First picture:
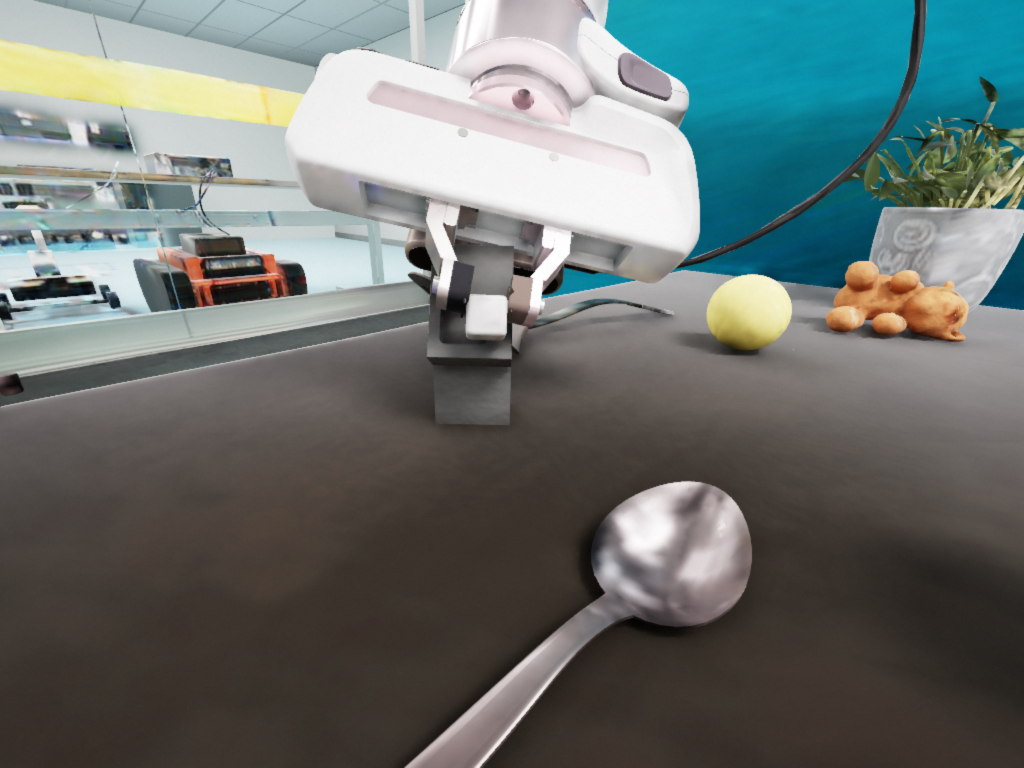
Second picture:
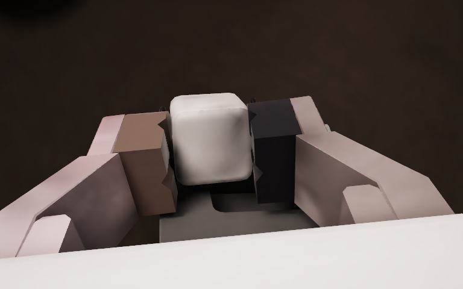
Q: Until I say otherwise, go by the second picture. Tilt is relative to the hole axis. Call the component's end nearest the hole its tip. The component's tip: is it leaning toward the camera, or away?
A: toward
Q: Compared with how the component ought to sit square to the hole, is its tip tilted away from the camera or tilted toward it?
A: Toward it
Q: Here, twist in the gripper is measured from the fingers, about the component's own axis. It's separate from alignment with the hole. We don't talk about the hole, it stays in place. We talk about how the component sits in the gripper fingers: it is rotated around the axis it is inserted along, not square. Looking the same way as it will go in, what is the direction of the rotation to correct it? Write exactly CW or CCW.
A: CW
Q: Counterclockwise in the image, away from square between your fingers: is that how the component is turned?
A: Yes
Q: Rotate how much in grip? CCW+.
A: -8.4°
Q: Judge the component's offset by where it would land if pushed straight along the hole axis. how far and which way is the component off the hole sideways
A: 11.1 mm left
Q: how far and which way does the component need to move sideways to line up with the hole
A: 11.1 mm right
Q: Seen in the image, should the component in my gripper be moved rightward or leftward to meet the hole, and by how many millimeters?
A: Rightward, 11.1 mm
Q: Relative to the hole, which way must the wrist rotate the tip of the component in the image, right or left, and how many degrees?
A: Left, 5.8 degrees
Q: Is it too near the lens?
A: Yes
